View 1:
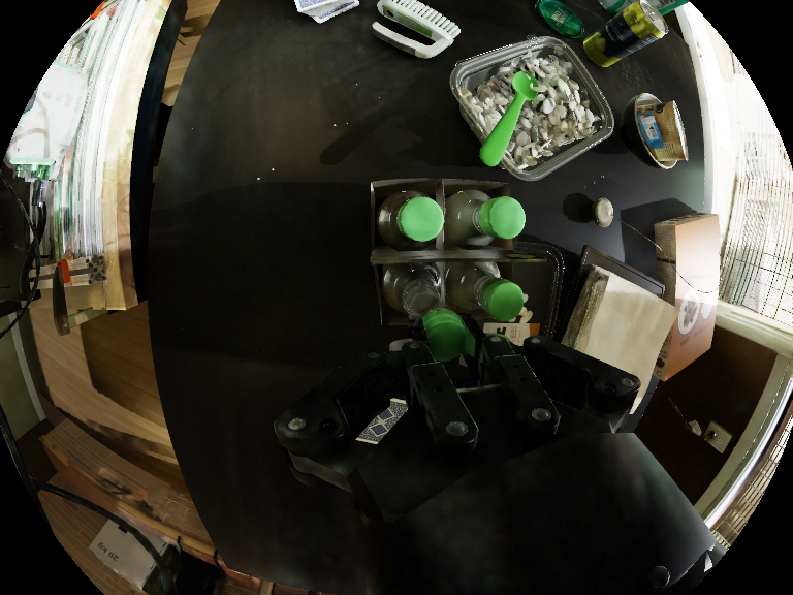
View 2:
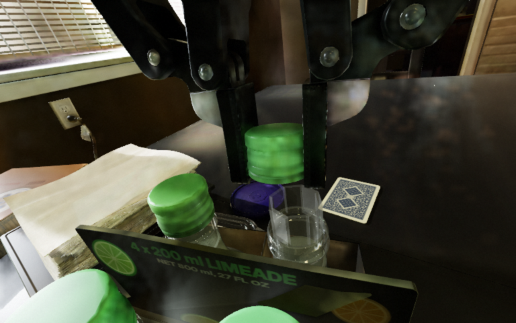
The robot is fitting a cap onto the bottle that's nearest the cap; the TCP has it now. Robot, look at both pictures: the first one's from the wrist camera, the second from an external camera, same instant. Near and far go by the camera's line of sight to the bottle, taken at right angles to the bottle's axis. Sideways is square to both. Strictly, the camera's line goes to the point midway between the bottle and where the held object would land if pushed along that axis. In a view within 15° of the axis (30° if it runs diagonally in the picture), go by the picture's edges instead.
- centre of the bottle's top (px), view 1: (425, 307)
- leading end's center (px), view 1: (439, 327)
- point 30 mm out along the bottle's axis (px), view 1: (435, 324)
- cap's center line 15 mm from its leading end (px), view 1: (444, 340)
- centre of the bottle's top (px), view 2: (294, 200)
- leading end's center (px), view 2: (279, 171)
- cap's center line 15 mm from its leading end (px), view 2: (276, 135)
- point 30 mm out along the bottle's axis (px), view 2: (287, 122)
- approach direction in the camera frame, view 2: [0.15, 0.87, 0.47]
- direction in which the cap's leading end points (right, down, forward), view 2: [0.09, 0.94, 0.34]
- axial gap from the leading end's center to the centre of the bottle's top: 5.6 mm
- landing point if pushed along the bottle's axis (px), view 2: (280, 182)
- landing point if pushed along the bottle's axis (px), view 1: (438, 324)

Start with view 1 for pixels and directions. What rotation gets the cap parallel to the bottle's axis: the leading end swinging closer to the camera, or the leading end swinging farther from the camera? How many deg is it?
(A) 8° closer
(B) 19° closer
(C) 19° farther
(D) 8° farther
D

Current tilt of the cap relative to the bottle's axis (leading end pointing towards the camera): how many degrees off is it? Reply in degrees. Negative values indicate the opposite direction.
+8

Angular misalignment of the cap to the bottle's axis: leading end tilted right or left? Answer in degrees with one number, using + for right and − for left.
+5

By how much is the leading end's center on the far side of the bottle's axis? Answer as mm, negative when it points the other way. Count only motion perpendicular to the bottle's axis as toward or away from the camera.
+13.1

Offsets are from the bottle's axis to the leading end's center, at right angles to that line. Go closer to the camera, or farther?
Closer.

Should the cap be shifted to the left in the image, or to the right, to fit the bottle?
It should be shifted to the left.

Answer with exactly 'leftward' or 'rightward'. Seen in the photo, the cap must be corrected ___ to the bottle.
leftward

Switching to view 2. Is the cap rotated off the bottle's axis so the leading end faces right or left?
left

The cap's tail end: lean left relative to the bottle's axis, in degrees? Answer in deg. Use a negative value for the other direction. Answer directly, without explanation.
-3
